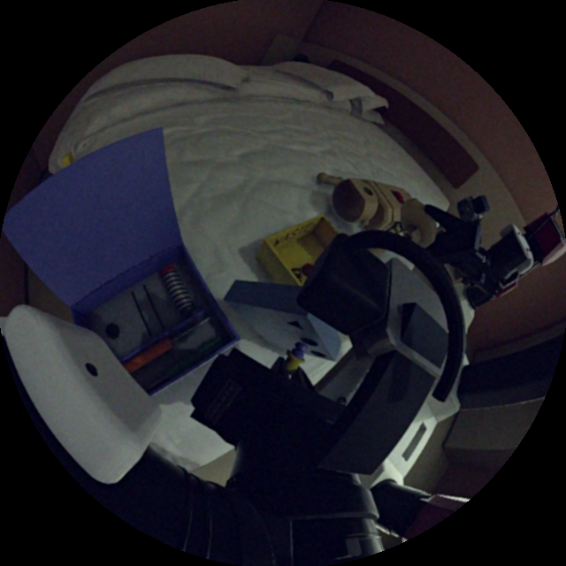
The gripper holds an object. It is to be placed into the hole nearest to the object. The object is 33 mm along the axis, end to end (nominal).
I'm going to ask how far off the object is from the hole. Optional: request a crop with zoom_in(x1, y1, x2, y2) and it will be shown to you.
zoom_in(260, 290, 360, 390)
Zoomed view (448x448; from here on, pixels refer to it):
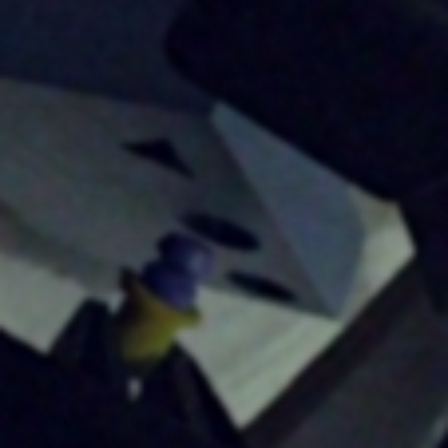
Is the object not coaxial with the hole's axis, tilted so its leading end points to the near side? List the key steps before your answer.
If it were straight, the object would be seen about 75° from end-on
It's seen about 99° from end-on
Its back end leans 99 - 75 = 24° to the far side, so its leading end points to the near side
Answer: Yes
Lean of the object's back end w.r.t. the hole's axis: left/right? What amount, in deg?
Left, 9°
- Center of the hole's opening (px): (218, 232)
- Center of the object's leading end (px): (193, 242)
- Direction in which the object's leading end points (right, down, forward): [0.49, -0.87, 0.06]
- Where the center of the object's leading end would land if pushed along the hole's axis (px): (204, 216)
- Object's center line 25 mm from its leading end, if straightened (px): (148, 349)
